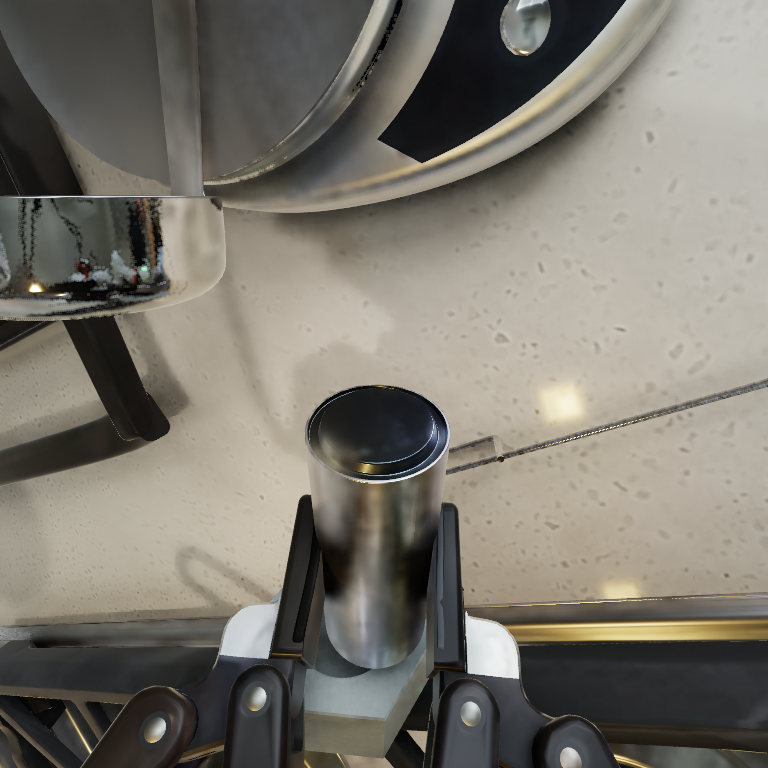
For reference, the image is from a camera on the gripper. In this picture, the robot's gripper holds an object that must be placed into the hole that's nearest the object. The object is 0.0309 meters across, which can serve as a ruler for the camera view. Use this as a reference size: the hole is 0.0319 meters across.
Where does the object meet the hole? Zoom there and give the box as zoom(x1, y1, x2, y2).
zoom(140, 318, 590, 768)
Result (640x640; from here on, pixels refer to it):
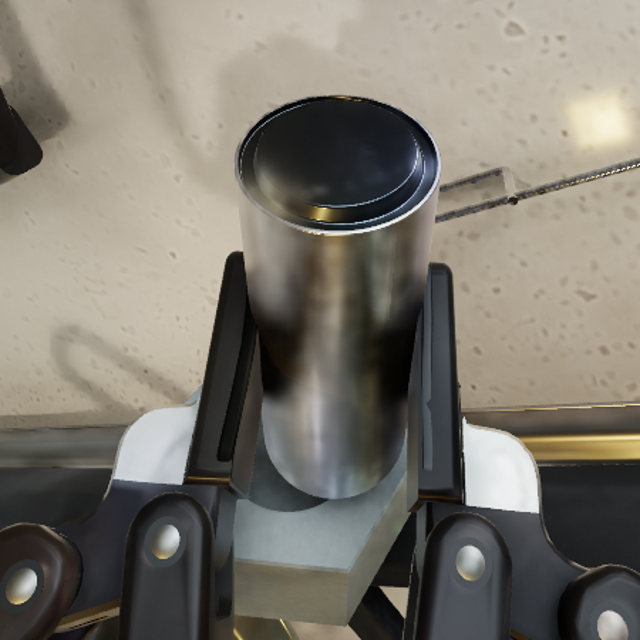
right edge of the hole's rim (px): (363, 430)
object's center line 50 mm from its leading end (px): (336, 277)
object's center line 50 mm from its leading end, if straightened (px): (336, 274)

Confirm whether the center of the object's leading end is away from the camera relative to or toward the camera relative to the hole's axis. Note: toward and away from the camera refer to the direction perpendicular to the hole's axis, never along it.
toward

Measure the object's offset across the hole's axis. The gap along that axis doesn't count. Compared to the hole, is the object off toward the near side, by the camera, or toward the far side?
Toward the near side, 0.8 mm.
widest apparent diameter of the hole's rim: 147 px
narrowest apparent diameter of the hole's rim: 138 px
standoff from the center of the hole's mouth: 5.4 mm
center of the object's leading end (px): (334, 423)

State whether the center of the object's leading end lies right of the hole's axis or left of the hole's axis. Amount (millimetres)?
right, 9.4 mm

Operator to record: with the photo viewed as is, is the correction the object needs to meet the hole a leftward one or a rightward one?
Leftward
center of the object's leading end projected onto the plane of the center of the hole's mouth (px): (334, 435)
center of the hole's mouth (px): (292, 434)

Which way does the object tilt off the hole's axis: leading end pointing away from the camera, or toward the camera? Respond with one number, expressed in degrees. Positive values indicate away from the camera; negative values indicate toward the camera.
1

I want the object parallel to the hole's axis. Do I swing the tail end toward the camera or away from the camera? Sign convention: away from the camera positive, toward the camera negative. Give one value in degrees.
1
